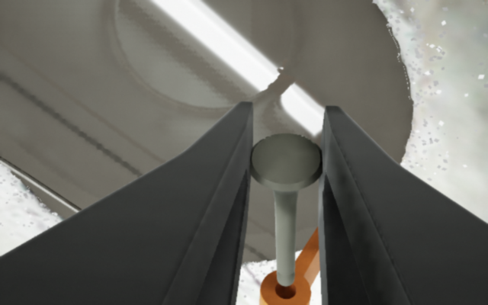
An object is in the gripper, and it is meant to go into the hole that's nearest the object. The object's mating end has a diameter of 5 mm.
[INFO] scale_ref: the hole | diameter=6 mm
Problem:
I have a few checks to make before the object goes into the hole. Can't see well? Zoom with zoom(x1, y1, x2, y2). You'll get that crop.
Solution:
zoom(220, 175, 350, 305)
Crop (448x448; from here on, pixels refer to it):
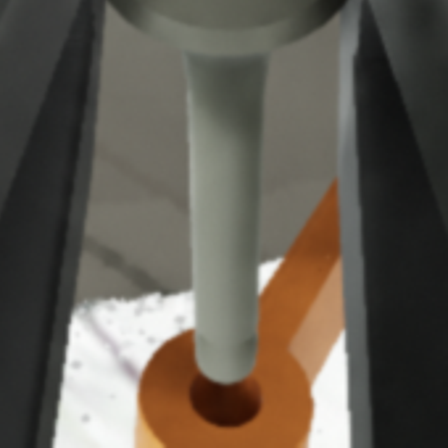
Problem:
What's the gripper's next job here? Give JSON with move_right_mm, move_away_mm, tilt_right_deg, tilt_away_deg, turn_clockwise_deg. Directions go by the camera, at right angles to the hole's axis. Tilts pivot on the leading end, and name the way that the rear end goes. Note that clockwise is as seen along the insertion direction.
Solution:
{"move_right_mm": 0.4, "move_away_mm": 0.5, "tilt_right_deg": 3, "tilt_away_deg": 7, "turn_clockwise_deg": 0}
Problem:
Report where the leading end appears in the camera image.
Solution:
(226, 356)
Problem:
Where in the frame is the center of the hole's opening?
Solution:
(225, 395)
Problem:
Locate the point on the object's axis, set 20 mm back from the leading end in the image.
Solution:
(226, 216)
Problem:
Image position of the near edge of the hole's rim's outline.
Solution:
(222, 427)
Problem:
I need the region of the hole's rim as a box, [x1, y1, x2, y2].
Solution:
[189, 365, 262, 427]
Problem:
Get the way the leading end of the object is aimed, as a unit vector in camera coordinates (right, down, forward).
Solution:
[0.06, 0.67, 0.74]
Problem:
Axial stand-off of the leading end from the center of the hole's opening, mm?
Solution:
6 mm
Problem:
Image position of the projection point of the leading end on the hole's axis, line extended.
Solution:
(231, 351)
